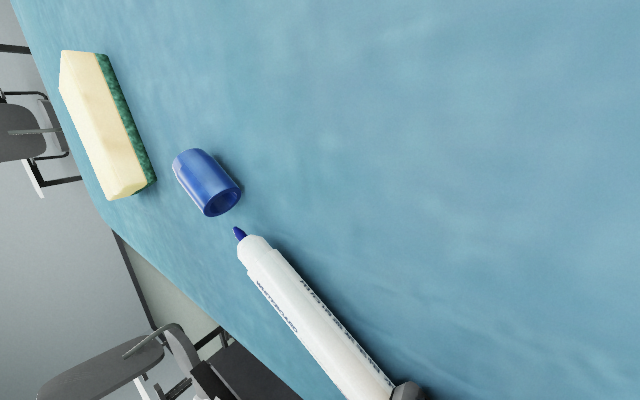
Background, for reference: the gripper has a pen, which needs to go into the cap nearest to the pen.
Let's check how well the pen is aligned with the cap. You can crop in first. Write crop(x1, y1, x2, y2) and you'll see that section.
crop(170, 180, 280, 290)
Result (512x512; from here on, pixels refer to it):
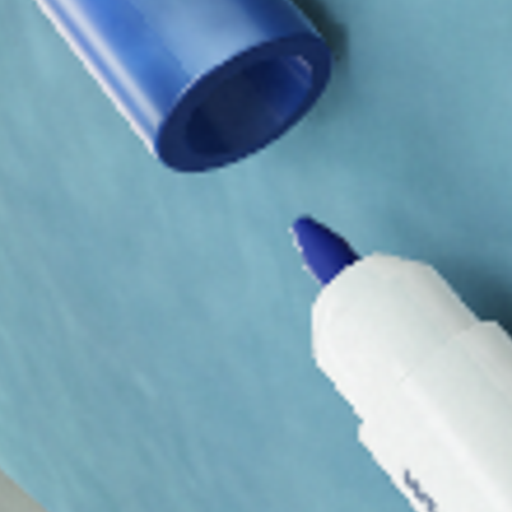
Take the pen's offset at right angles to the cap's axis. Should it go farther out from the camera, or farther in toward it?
Farther in toward the camera, 2.0 mm.
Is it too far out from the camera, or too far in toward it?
Too far out from the camera, 2.0 mm.
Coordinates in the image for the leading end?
(300, 222)
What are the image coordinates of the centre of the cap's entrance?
(250, 106)
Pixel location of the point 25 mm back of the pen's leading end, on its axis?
(463, 419)
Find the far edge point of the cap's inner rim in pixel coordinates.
(270, 132)
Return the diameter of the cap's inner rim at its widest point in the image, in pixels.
146 px
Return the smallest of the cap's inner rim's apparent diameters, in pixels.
68 px
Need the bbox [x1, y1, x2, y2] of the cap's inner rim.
[184, 56, 311, 155]
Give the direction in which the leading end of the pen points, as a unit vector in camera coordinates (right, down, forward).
[-0.68, -0.69, 0.25]
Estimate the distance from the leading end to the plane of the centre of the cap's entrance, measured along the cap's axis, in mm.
12.1 mm
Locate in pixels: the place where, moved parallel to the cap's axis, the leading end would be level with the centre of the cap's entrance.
(229, 133)
